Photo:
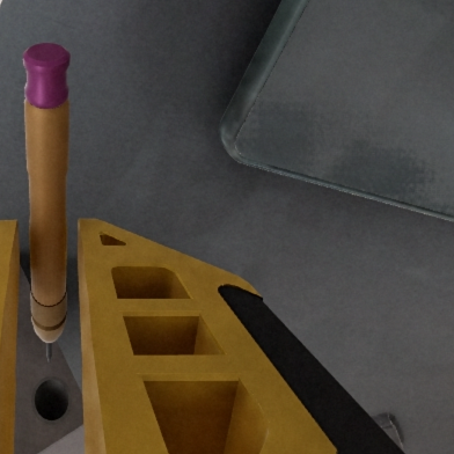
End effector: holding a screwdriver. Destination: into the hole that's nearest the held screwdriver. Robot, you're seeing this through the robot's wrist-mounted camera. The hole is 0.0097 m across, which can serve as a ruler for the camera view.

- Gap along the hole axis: 15 mm
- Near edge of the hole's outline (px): (51, 420)
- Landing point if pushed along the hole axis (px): (49, 396)
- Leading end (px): (49, 361)
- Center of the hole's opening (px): (51, 399)
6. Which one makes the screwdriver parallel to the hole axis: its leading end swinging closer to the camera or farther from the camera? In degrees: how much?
8 deg closer
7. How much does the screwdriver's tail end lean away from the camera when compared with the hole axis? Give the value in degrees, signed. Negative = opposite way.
-8
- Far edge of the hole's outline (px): (51, 379)
